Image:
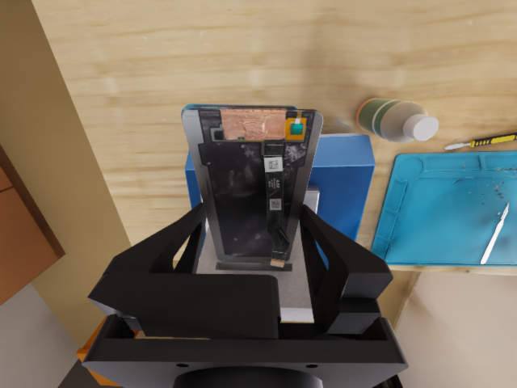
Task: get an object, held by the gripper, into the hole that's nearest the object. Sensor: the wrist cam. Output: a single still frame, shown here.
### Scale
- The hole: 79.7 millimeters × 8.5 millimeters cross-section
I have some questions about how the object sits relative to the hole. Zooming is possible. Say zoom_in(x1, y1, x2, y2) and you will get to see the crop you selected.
zoom_in(170, 50, 420, 300)
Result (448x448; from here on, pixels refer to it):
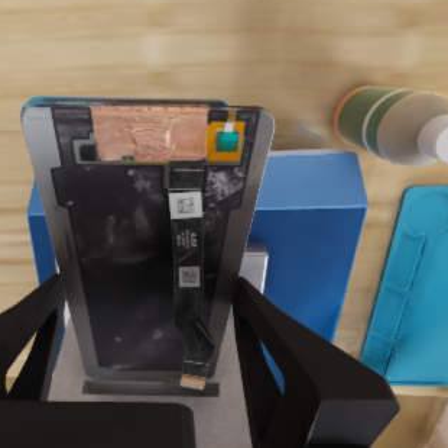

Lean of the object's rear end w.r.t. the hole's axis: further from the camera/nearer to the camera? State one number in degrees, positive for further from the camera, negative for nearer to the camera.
-0.8

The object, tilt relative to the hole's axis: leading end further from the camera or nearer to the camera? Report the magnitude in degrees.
further, 0.8°

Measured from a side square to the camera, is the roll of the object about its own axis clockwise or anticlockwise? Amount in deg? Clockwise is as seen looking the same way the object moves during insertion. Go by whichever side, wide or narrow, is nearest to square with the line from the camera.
clockwise, 1.2°

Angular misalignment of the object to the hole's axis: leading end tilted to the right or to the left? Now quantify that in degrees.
left, 4.2°

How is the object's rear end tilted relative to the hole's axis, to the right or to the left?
right

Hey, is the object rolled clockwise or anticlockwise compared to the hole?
anticlockwise

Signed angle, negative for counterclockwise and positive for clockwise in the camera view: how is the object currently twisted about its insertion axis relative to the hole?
-2.5°

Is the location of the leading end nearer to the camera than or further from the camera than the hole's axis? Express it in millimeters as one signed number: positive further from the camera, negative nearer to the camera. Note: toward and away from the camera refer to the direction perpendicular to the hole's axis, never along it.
5

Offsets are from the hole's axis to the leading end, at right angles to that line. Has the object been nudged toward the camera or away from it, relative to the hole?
Away from it
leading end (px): (149, 377)
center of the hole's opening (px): (150, 388)
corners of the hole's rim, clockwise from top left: (84, 380), (219, 383), (220, 397), (81, 394)
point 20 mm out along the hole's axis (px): (147, 371)
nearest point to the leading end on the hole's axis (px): (149, 384)
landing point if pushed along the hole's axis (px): (150, 381)
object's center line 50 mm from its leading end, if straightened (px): (141, 326)
